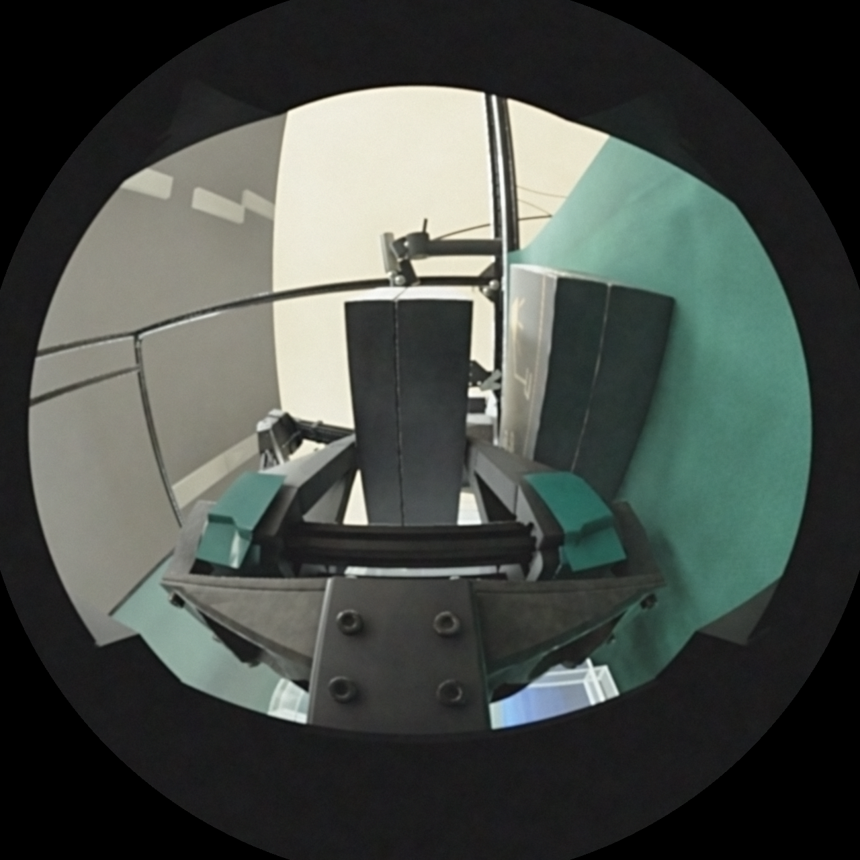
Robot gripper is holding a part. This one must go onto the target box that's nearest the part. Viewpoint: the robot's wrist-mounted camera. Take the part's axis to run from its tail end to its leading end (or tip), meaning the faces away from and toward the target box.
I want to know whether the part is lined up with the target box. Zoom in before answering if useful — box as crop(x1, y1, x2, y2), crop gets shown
crop(190, 140, 690, 640)
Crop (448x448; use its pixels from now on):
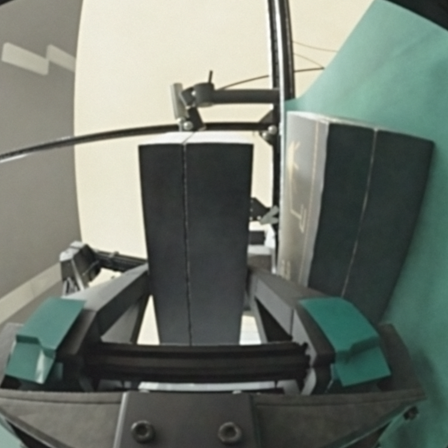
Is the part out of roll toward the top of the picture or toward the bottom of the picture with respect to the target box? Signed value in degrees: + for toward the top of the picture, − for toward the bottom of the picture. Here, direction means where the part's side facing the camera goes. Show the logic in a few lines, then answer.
Across its leading end, its midline runs from [234, 324] to [244, 136]
Matched to the target box, that would run from [233, 320] to [245, 137]
So it's rolled about 4° toward the top of the picture
=> 4
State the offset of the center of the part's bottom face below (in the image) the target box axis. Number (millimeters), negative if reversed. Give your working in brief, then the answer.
Leading end at [239, 244], target box at [291, 235]
Gap along the axis ≈ 31.7 mm
Pushed straight on, it lands at [286, 245]
Its miss has a component of 10.3 px toward the bottom of the picture
Scale that way ≈ 1.57 px/mm
Offset = 10.3 / 1.57 = 6.6 mm
=> 6.6
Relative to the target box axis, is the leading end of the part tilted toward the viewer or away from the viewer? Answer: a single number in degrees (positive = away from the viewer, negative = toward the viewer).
6
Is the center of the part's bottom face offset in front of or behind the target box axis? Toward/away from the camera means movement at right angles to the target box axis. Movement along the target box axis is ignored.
Behind
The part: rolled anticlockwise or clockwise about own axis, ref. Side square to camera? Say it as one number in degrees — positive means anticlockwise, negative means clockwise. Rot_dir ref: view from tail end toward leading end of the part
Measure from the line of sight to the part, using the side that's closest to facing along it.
-26
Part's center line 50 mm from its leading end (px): [164, 244]
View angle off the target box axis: 79°
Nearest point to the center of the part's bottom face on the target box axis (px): [239, 234]
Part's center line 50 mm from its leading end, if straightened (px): [166, 244]
